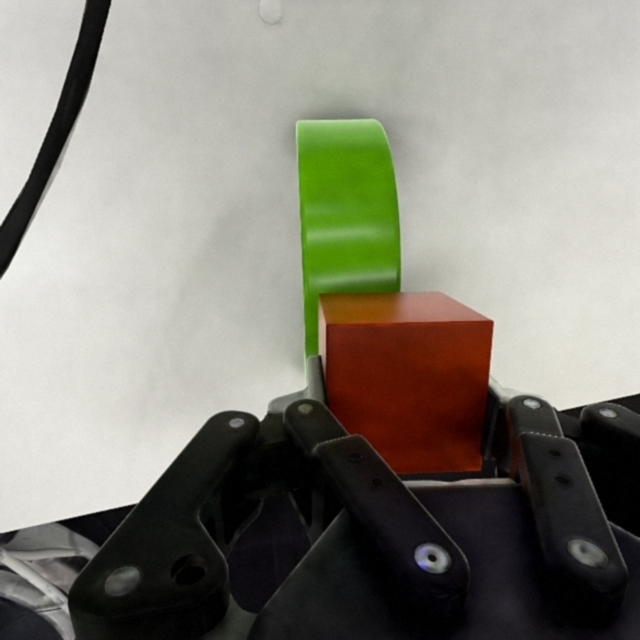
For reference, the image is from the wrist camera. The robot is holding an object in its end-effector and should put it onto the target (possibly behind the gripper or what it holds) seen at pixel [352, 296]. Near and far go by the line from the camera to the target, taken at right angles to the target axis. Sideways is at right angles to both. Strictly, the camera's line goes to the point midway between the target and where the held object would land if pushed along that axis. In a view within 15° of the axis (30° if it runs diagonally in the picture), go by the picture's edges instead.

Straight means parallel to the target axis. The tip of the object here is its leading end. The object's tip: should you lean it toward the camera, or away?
toward
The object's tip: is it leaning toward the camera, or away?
away
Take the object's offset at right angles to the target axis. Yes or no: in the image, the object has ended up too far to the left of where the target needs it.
No
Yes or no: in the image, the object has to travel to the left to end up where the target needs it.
Yes
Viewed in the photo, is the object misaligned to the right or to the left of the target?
Right
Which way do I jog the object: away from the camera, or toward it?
toward
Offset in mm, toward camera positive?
-25.3 mm
